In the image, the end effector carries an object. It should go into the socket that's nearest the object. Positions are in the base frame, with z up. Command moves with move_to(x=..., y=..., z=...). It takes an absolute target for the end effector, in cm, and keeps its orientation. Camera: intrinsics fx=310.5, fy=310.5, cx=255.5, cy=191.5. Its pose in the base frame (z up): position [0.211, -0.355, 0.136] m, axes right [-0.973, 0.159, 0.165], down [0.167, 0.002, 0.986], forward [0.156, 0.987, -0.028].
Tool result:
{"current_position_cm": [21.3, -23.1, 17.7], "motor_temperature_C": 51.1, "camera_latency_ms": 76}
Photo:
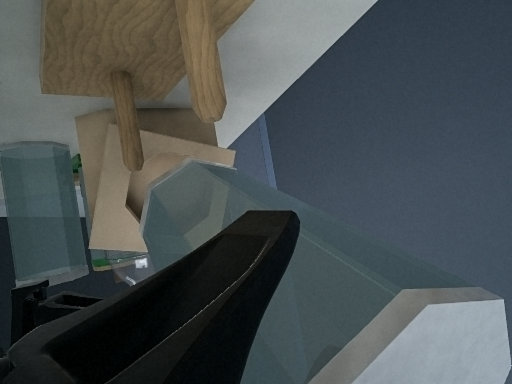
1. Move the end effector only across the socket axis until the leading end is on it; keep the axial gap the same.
move_to(x=21.6, y=-23.4, z=17.3)
